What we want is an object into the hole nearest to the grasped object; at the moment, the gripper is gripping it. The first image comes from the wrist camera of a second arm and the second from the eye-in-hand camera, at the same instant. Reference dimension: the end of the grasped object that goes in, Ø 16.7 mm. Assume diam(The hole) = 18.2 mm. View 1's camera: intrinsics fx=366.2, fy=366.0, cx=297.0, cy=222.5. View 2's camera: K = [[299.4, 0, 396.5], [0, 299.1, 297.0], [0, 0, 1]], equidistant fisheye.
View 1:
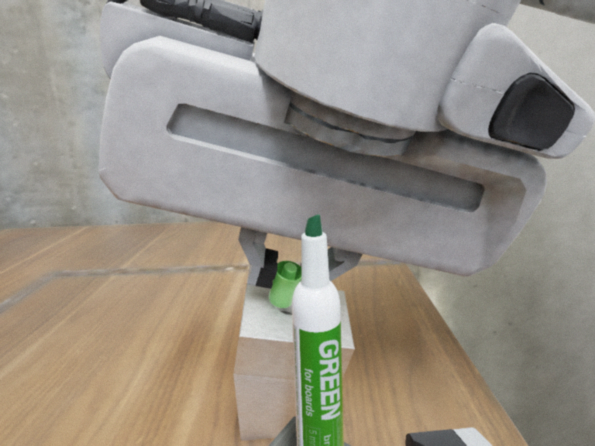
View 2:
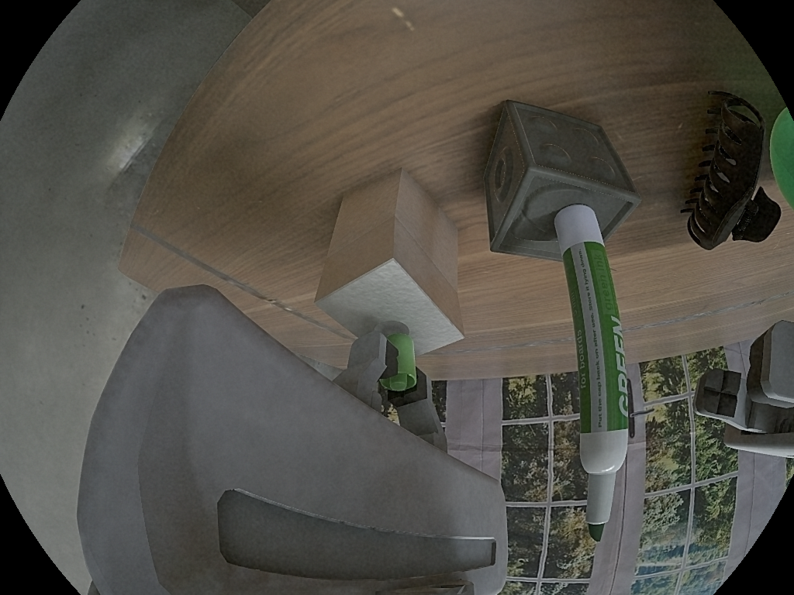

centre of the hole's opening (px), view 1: [289, 303]
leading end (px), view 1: [280, 298]
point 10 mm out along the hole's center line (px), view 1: [291, 292]
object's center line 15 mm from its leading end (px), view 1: [286, 281]
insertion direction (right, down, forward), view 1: [-0.18, 0.83, 0.53]
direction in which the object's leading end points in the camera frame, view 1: [-0.24, 0.80, 0.56]
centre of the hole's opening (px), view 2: [391, 331]
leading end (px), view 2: [398, 342]
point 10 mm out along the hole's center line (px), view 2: [391, 347]
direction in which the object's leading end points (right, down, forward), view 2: [0.01, -0.67, 0.74]
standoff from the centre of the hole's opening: 4 mm
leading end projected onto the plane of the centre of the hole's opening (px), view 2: [398, 336]
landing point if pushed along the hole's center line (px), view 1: [279, 303]
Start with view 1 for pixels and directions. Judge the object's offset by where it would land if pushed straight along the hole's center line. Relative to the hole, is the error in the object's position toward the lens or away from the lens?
Toward the lens
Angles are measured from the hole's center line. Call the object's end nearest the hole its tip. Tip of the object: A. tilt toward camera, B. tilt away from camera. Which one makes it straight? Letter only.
A
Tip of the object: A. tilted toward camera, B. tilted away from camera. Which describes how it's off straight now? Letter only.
B
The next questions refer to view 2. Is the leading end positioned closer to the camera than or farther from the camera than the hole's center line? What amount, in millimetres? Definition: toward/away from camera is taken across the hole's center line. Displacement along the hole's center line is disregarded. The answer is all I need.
4 mm farther
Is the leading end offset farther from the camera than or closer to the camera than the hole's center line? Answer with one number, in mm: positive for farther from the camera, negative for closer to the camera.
4
